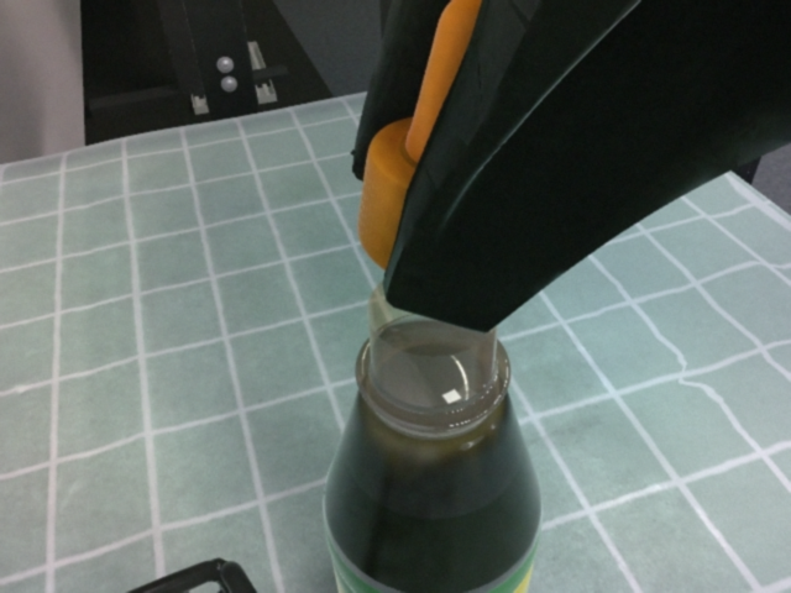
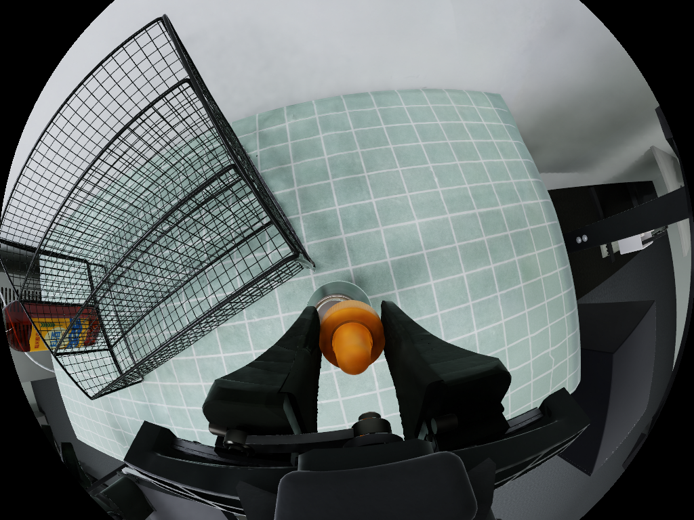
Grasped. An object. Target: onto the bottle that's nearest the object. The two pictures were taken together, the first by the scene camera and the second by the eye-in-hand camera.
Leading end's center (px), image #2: (351, 329)
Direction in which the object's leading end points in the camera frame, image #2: [-0.01, 0.02, 1.00]
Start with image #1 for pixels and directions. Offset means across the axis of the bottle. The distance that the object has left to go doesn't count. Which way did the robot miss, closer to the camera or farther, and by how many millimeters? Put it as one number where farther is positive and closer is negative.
+9 mm
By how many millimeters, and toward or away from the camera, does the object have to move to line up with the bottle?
9 mm toward the camera.
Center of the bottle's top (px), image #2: (336, 320)
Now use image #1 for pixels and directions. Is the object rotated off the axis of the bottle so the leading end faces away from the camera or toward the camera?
Toward
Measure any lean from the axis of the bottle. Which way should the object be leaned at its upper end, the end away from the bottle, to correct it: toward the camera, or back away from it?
Toward the camera
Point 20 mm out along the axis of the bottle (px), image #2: (334, 324)
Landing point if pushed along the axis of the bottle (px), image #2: (350, 324)
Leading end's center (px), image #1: (439, 237)
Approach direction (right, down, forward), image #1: [0.03, 0.73, 0.68]
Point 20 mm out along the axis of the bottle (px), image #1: (433, 283)
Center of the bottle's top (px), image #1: (432, 356)
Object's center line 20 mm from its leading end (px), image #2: (352, 342)
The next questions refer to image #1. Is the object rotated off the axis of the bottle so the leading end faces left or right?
Left
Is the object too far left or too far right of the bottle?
right
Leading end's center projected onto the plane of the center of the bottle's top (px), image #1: (438, 325)
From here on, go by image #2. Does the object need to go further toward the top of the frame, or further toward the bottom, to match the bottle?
Further toward the top
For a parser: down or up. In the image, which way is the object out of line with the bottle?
down
